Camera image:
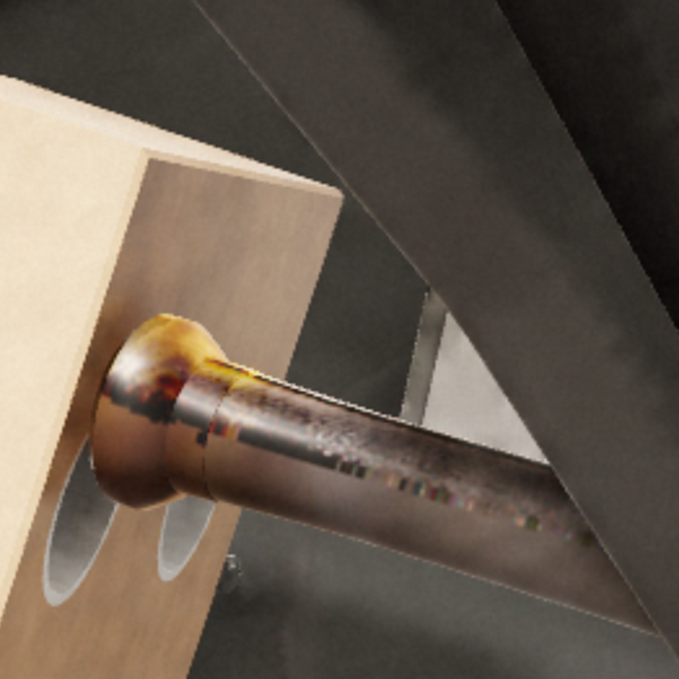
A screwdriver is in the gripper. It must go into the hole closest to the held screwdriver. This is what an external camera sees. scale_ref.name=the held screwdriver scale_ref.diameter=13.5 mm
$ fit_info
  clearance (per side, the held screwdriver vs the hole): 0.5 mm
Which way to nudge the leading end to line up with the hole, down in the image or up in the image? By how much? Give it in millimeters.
down, 7 mm
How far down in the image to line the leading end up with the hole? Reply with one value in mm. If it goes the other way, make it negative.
7
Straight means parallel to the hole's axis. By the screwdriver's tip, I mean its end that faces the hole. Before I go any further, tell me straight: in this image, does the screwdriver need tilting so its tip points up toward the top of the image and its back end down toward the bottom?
Yes
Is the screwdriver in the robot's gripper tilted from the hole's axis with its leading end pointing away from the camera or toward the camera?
away
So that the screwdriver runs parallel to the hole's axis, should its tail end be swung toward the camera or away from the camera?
away
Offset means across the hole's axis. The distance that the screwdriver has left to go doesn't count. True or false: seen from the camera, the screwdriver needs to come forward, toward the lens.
False
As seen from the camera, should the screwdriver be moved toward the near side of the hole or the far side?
far
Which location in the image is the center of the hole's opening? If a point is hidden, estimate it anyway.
(91, 498)
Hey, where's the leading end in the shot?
(127, 404)
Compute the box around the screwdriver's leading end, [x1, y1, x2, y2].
[74, 309, 178, 498]
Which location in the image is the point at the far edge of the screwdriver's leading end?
(169, 419)
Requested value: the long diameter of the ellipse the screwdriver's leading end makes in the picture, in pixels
194 px
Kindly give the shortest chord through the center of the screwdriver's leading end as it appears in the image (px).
90 px
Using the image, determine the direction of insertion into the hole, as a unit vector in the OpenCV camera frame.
[-0.93, -0.33, 0.15]
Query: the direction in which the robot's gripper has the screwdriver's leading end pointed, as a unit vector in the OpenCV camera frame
[-0.89, -0.28, 0.36]
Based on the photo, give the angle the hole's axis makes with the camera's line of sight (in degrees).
75°
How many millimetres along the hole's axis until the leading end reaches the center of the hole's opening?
2 mm
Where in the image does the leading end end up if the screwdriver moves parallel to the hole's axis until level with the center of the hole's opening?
(107, 397)
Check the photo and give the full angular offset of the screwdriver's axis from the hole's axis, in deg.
13°
